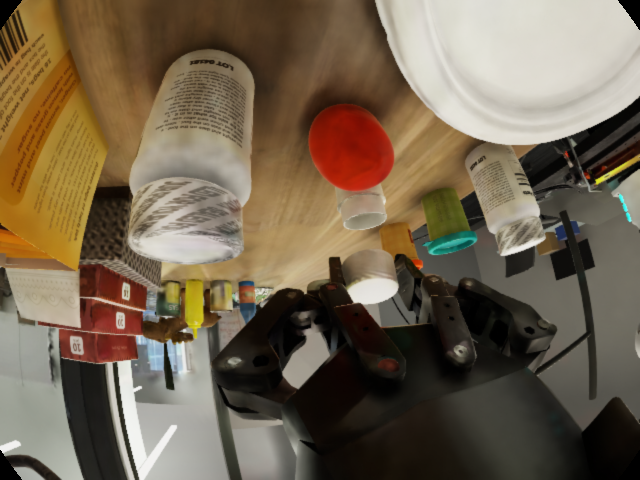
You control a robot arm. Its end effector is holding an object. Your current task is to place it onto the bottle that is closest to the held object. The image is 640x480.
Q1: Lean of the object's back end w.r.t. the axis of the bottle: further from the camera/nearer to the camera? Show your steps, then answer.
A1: If it were straight, the object would be seen about 78° from end-on
It's seen about 56° from end-on
Its back end leans 78 - 56 = 22° nearer to the camera, so its leading end points further from the camera
=> Nearer

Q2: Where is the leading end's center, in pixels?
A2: [367, 265]

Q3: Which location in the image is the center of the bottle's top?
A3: [365, 221]

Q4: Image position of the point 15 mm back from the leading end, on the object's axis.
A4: [371, 285]

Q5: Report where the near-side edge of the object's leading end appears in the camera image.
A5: [364, 249]

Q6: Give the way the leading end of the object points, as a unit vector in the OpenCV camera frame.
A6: [-0.03, -0.76, 0.64]

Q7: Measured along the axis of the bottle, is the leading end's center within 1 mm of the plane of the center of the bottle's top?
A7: No

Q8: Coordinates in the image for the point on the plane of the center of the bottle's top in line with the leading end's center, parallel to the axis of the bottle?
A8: [360, 222]

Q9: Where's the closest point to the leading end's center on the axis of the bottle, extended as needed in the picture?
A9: [372, 264]

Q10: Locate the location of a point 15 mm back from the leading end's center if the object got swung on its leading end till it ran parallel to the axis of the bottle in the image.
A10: [371, 288]
